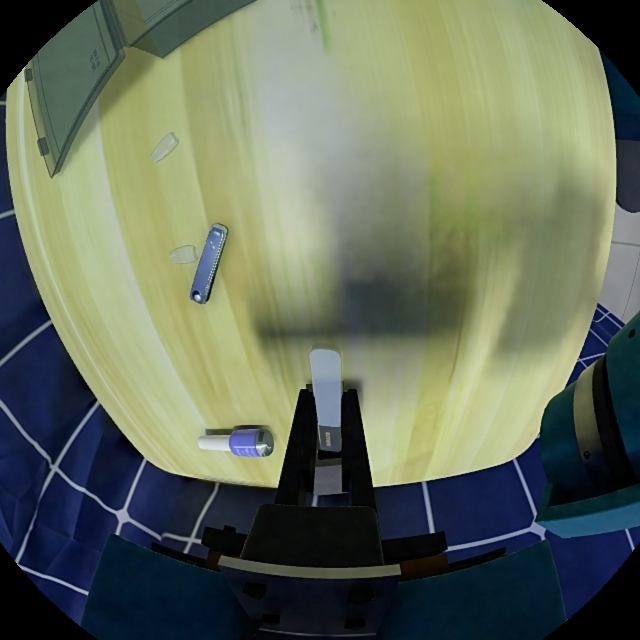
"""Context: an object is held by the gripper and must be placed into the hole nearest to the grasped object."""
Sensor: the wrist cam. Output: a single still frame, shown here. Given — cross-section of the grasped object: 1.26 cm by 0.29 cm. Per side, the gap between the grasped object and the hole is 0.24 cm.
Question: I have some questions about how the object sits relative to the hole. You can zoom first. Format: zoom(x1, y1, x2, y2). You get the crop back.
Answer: zoom(270, 370, 370, 470)
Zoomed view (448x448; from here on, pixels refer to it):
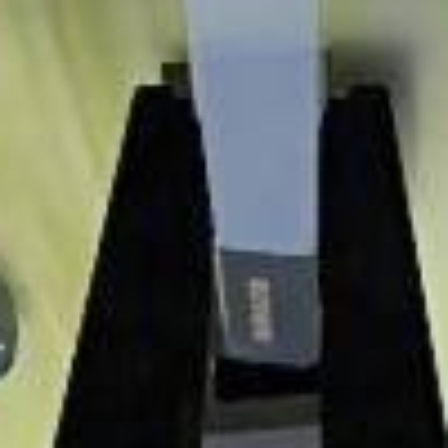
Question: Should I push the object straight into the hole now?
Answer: Not yet. Swing the object's rear end 8° to the far side, pivoting on its leading end. Roll it 12° counterclockwise, as seen from its rear end. Then guide it straight in.
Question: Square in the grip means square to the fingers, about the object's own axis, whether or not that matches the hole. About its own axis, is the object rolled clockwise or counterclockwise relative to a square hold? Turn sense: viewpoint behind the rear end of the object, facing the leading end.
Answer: Clockwise
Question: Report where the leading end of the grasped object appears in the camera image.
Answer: [273, 354]
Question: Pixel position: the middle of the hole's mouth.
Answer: [276, 374]
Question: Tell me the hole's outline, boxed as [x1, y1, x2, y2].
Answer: [213, 346, 340, 402]
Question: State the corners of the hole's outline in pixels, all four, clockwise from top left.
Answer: [213, 357], [334, 346], [340, 390], [215, 402]
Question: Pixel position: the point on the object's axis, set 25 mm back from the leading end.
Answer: [268, 271]
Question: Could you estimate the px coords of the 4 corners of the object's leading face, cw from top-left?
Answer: [230, 341], [318, 350], [316, 367], [227, 358]
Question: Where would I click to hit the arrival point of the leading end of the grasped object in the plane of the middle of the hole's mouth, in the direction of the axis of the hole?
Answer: [274, 373]
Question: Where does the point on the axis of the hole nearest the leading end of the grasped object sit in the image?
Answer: [274, 355]
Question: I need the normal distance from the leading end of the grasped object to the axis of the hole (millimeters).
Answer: 0 mm
